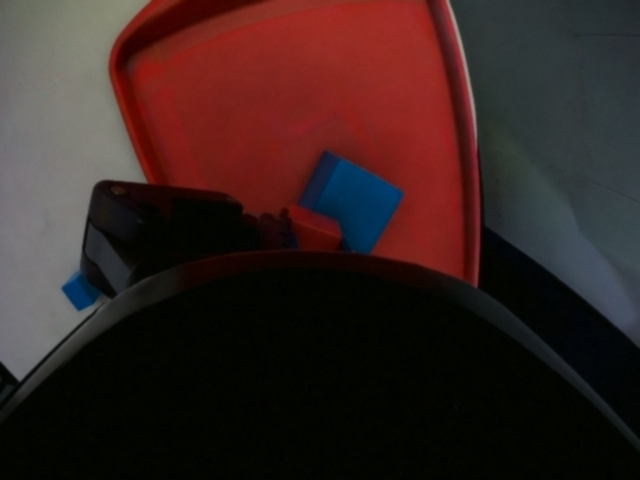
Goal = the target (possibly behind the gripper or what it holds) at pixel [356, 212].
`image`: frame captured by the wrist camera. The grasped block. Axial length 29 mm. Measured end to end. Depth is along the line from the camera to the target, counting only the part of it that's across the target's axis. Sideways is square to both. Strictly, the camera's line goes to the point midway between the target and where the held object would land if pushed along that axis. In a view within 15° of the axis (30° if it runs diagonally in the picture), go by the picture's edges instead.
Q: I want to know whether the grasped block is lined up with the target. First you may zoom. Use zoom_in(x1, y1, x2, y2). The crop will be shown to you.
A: zoom_in(120, 50, 400, 330)
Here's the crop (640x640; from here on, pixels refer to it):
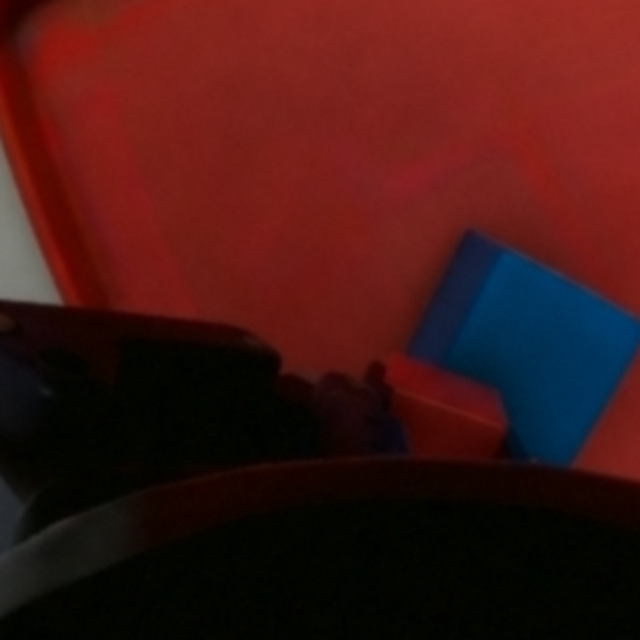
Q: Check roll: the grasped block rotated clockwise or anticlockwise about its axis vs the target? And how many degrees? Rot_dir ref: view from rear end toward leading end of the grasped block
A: 6° anticlockwise
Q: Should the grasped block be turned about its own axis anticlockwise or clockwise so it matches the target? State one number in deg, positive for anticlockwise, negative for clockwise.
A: -6
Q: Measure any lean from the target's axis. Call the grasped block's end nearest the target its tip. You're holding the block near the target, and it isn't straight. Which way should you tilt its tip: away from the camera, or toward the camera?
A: toward
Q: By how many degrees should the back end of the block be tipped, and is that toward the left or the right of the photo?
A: 5°, toward the right.
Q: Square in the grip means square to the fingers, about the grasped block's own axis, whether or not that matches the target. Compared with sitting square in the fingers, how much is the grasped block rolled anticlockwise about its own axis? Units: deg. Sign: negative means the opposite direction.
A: 8
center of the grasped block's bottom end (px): (428, 420)
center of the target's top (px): (539, 370)
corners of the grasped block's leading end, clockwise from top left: (394, 350), (500, 388), (460, 485), (359, 451)
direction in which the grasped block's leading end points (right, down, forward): [-0.01, -0.33, 0.94]
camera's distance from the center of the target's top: 17.3 cm
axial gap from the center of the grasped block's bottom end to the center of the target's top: 4.7 mm
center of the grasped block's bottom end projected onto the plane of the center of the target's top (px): (426, 413)
